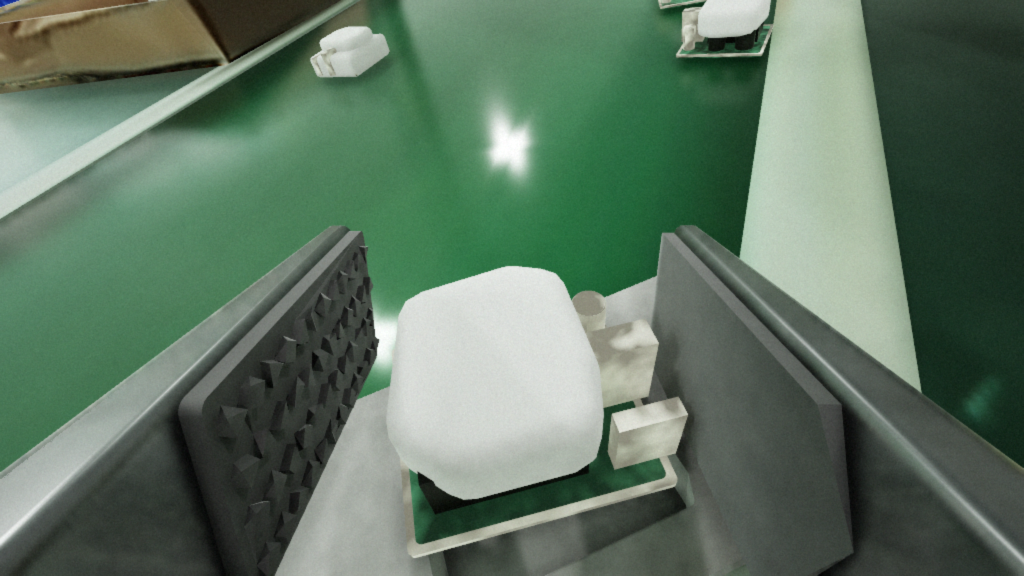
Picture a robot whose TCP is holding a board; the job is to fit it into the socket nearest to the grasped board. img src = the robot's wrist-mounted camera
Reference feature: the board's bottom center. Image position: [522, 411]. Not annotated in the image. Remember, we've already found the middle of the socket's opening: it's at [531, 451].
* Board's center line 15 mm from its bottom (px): [514, 361]
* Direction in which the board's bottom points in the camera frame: [0.09, 0.68, 0.73]
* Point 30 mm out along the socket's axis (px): [495, 346]
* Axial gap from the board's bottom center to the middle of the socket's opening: 8.6 mm
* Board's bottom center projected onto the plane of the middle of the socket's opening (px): [530, 436]
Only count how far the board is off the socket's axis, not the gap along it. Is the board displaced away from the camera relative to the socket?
Yes
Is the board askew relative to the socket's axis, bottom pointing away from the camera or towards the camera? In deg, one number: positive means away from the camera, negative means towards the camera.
5
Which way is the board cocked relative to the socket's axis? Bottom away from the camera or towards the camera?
Away
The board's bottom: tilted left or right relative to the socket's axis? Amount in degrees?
5° left
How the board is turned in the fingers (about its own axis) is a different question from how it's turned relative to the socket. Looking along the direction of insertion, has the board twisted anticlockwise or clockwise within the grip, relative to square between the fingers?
anticlockwise
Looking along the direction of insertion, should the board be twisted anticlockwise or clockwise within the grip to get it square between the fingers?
clockwise
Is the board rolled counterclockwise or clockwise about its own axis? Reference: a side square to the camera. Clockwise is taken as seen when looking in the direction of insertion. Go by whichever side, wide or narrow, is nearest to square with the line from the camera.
Counterclockwise
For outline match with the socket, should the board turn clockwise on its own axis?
No
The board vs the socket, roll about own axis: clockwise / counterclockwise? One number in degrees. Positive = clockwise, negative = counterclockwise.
7
